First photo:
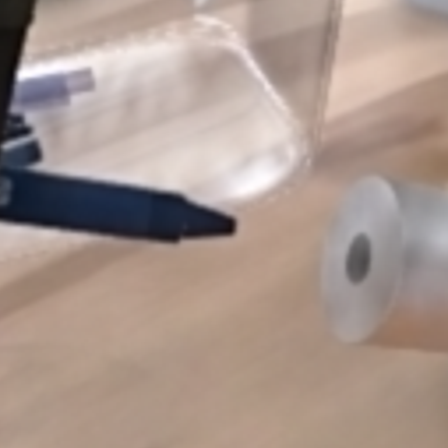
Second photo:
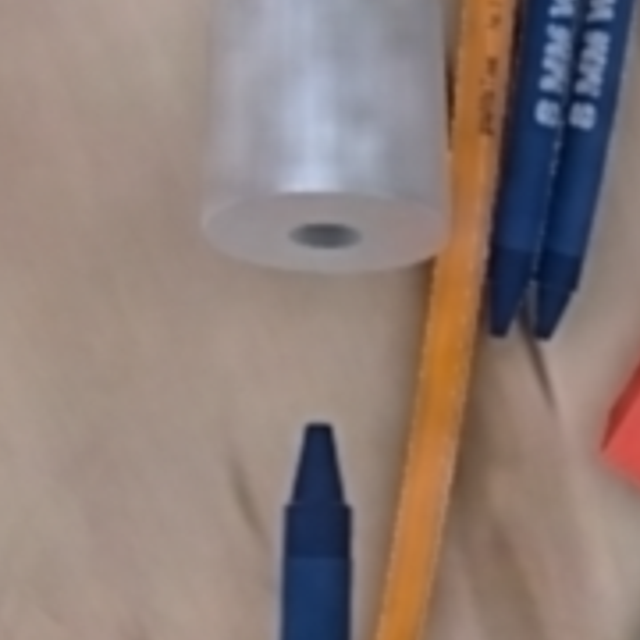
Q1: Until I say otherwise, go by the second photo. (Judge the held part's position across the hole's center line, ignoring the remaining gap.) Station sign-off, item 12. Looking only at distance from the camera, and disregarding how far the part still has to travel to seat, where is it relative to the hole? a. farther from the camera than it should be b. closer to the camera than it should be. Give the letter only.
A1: b
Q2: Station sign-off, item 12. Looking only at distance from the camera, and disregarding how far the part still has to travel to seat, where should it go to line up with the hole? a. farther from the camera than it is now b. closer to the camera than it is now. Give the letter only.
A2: a
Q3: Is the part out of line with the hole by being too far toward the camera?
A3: Yes
